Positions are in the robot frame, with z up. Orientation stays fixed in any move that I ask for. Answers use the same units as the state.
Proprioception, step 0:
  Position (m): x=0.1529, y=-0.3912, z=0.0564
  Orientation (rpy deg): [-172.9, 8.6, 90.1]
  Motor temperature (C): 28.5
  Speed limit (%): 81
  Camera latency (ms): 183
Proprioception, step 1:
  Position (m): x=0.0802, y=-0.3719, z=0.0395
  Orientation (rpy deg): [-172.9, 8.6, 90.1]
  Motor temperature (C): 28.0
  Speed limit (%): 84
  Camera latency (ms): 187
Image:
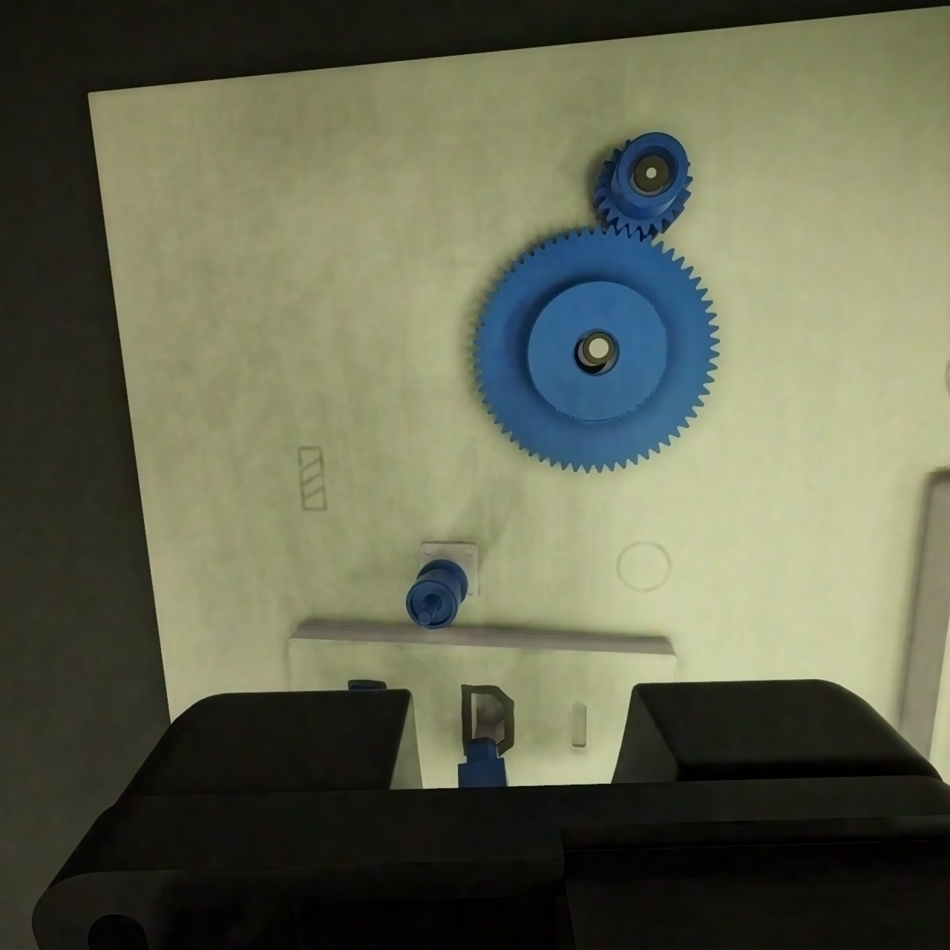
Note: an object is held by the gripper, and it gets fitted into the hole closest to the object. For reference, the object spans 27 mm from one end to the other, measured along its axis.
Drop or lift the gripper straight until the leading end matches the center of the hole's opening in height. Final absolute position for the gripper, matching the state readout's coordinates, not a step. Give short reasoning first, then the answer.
Now at x=0.0802, y=-0.3719, z=0.0395
Move by x=0.0000, y=0.0000, z=-0.0094
x: 0.0802 + 0.0000 = 0.0802
y: -0.3719 + 0.0000 = -0.3719
z: 0.0395 - 0.0094 = 0.0301
Final answer: x=0.0802, y=-0.3719, z=0.0301
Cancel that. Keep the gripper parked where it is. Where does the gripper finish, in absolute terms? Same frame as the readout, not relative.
x=0.0802, y=-0.3719, z=0.0395
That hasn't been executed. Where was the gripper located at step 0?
x=0.1529, y=-0.3912, z=0.0564
